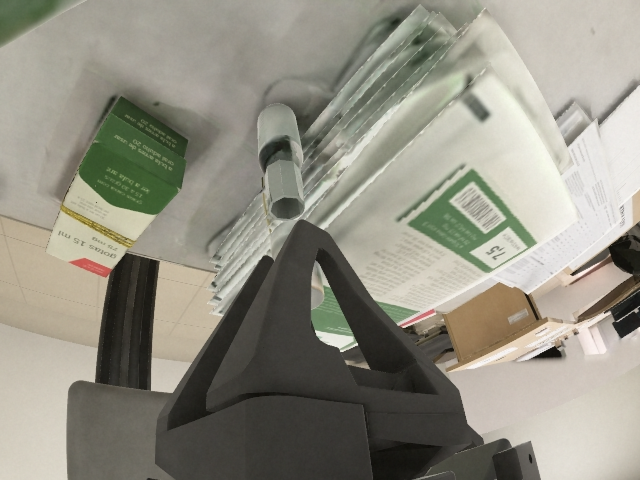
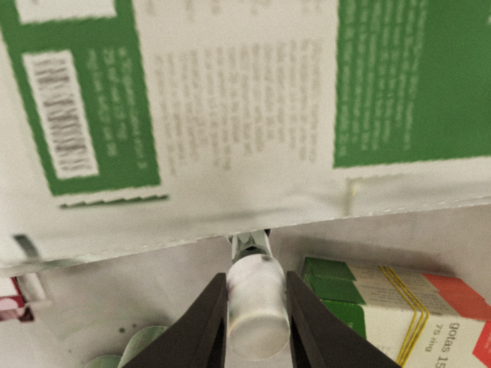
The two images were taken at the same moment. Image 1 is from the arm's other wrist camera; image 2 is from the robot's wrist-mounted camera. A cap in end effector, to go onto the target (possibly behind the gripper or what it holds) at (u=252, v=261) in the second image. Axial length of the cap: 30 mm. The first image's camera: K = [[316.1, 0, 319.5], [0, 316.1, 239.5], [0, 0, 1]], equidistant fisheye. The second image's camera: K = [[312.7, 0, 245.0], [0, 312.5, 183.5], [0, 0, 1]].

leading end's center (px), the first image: [294, 237]
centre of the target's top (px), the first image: [286, 208]
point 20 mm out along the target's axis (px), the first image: [291, 245]
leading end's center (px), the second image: [254, 277]
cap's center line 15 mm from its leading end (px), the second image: [256, 304]
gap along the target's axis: 15.0 mm
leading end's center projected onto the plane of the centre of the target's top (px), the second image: [252, 257]
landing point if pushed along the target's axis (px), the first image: [290, 210]

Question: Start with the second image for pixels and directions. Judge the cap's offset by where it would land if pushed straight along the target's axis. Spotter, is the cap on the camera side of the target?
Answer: Yes

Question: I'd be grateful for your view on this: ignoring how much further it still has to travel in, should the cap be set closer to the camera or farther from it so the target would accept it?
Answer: farther

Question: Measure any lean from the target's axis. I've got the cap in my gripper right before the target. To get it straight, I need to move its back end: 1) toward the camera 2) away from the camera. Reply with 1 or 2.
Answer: 1

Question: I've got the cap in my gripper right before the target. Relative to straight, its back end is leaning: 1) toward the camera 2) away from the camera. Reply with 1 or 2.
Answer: 2

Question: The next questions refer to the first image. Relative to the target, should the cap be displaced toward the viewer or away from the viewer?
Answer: Toward the viewer

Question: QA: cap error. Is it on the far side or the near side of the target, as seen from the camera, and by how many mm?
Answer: Far side, 1.4 mm

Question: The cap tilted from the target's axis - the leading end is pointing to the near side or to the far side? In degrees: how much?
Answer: far side, 2.4°

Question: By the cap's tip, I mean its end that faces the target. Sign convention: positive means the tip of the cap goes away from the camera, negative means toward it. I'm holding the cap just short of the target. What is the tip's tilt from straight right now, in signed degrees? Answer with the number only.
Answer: 2.4
